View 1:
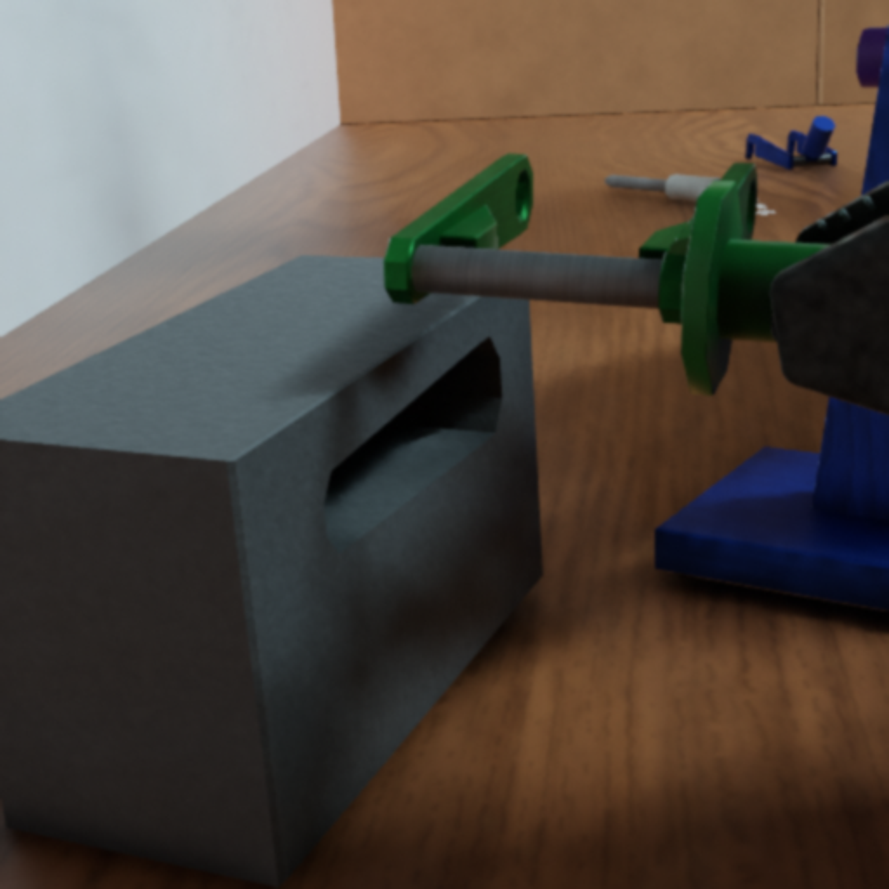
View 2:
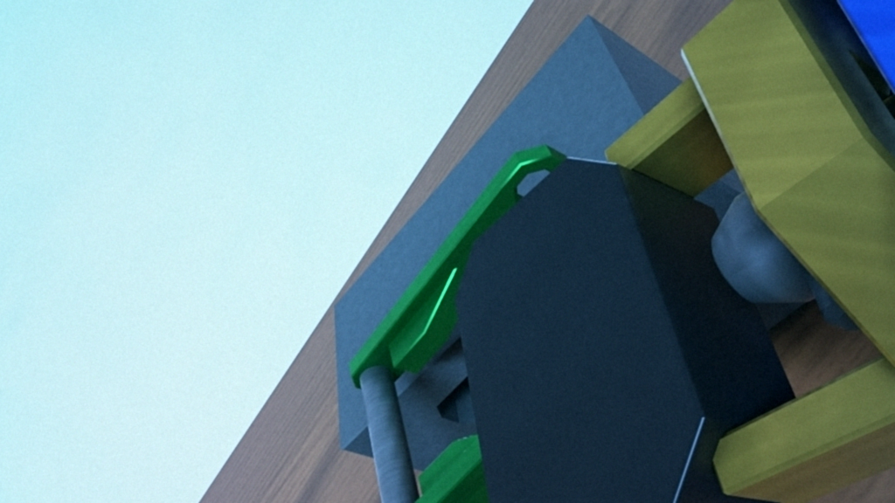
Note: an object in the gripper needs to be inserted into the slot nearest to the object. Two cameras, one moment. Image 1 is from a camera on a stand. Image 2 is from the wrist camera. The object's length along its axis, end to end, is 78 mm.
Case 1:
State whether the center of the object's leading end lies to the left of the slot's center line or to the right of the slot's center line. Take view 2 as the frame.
left
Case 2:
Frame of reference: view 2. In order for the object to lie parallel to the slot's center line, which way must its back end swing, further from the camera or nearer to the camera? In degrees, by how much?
1° further
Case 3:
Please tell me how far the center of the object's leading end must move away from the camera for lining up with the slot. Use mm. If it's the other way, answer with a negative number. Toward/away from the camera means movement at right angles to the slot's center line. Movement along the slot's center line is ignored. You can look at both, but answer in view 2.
32.6
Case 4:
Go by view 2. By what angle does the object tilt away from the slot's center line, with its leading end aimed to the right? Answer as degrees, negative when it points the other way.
-5
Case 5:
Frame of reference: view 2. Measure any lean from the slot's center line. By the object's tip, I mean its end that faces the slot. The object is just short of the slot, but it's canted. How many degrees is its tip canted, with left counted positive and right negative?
+5°
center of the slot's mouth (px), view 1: [423, 441]
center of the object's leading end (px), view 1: [455, 226]
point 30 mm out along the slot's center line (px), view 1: [591, 455]
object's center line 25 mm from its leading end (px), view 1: [602, 234]
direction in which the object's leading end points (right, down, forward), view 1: [-0.95, -0.10, 0.31]
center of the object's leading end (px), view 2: [449, 273]
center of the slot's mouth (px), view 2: [542, 338]
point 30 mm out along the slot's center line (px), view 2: [575, 451]
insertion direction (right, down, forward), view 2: [-0.13, -0.69, 0.72]
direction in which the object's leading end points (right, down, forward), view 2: [-0.22, -0.65, 0.73]
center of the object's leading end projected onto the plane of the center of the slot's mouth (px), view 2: [447, 259]
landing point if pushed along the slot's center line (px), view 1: [432, 225]
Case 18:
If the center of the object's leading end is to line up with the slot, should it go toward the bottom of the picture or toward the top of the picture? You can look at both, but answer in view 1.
down
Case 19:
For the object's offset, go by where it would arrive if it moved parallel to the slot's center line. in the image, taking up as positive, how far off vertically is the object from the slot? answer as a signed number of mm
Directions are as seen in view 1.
+36.3 mm
